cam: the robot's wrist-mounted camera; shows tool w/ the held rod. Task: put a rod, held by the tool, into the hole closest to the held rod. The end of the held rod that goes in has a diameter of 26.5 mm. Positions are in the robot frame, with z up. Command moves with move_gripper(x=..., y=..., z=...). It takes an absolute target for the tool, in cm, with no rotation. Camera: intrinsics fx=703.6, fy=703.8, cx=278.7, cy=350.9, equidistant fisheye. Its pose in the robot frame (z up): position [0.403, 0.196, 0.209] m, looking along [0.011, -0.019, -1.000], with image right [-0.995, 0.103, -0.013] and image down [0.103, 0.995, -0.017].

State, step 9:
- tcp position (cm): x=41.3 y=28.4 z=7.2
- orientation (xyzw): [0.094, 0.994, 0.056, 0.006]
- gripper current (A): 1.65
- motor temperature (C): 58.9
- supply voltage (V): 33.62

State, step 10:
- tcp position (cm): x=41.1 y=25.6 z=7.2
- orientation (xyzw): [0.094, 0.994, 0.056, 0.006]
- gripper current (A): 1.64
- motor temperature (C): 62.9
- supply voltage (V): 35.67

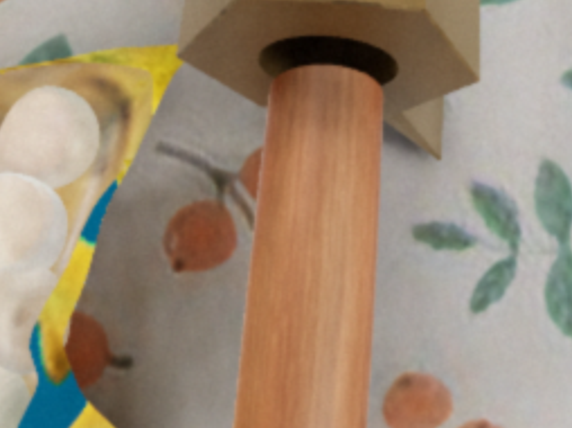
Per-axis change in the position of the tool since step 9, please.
x=-0.2 y=-2.8 z=0.0
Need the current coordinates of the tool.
x=41.1 y=25.6 z=7.2
